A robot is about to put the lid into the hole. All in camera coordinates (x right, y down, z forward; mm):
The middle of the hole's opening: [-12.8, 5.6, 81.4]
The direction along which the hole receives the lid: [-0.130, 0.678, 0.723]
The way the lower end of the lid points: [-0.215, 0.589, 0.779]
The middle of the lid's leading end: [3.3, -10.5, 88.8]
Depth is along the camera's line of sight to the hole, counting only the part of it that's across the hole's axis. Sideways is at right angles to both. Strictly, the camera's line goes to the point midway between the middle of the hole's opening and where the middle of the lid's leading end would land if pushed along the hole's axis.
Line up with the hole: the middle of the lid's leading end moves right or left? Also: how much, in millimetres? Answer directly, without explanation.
14.3 mm left
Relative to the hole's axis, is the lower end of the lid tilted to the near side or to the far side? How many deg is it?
6° to the far side
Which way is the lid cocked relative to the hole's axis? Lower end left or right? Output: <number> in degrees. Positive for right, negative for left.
-5
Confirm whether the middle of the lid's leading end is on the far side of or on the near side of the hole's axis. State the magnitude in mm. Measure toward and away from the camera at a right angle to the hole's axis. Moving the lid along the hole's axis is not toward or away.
17.5 mm to the far side
